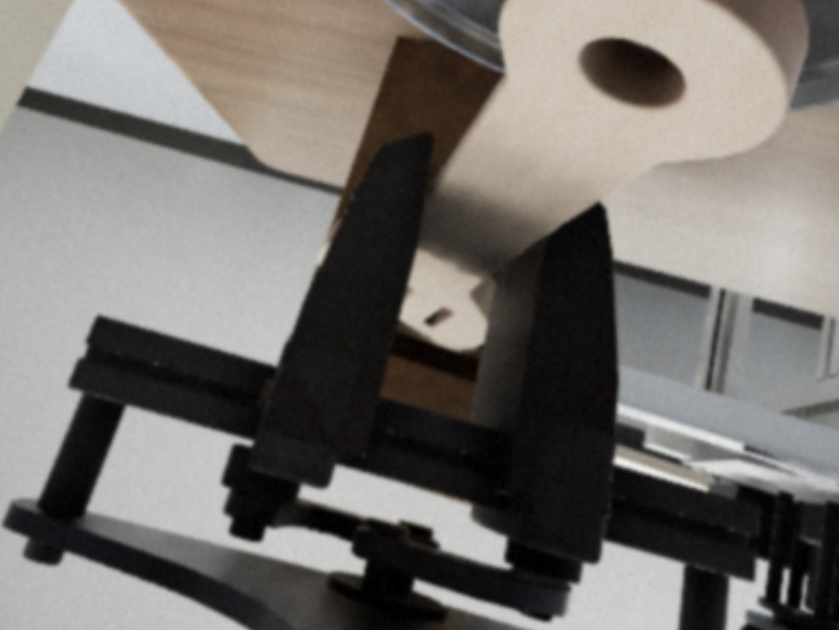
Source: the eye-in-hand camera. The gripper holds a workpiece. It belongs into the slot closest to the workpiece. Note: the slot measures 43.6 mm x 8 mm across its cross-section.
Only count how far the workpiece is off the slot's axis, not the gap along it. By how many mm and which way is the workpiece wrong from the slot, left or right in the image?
6.9 mm left
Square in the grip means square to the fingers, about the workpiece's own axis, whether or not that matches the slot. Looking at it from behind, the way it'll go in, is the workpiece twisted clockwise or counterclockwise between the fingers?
clockwise
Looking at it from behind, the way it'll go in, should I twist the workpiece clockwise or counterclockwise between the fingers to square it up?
counterclockwise
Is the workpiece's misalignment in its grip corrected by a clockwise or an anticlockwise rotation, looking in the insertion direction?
Anticlockwise
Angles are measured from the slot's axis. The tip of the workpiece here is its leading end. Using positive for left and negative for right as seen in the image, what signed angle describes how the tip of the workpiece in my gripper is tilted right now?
4°
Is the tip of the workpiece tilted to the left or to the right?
The tip is tilted to the left.
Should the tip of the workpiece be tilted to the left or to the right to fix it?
The tip should be tilted to the right.
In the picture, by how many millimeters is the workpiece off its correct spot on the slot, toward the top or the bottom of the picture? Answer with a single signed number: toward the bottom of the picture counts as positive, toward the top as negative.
-10.9 mm
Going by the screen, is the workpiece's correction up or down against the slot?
The correction is down on the screen.
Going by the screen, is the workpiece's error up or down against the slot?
The error is up on the screen.
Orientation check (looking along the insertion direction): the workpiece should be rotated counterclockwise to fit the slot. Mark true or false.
True
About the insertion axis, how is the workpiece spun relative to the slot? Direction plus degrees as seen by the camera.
CW 11°
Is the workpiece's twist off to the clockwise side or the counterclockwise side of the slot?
clockwise
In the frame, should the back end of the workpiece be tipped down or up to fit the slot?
down
